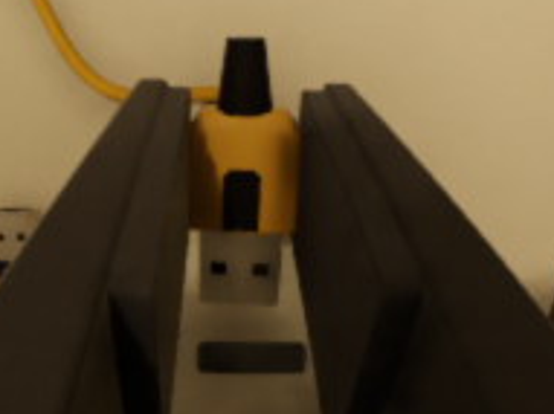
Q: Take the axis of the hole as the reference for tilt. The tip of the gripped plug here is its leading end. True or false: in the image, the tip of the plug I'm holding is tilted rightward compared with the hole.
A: False
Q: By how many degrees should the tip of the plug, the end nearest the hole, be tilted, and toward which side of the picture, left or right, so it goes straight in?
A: 2° to the right
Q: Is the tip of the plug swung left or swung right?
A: It's swung left.
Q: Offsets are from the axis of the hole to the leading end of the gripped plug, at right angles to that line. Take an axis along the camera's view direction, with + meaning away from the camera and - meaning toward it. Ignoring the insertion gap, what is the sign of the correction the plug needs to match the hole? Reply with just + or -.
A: -
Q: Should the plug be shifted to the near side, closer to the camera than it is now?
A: Yes
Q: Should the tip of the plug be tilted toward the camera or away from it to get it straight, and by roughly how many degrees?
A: Toward the camera, 3°
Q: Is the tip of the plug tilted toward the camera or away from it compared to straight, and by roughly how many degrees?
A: Away from the camera, 3°
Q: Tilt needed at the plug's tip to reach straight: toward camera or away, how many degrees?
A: Toward, 3°
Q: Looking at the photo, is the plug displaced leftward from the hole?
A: Yes
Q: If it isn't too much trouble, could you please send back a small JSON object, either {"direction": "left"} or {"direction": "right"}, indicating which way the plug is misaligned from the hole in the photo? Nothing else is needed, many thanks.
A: {"direction": "left"}
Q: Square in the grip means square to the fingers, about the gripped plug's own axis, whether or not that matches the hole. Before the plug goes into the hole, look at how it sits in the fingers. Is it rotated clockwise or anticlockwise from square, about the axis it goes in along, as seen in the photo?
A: It's rotated clockwise from square.
